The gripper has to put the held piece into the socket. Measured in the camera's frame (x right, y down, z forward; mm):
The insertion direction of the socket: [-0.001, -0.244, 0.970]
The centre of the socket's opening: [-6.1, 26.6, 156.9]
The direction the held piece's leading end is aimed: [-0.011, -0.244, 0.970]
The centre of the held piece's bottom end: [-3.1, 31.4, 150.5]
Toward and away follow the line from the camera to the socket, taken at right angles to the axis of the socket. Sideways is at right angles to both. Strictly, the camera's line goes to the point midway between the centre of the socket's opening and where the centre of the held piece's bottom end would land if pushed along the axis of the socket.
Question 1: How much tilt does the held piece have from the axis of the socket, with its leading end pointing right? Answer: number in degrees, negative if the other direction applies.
-1
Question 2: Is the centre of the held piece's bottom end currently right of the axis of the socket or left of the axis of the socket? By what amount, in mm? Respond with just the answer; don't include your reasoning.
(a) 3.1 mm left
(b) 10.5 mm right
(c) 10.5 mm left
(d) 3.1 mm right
d
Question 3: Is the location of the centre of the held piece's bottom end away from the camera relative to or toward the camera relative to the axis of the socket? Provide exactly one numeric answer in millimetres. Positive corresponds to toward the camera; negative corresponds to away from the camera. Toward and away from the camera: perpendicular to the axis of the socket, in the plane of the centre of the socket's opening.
-2.9
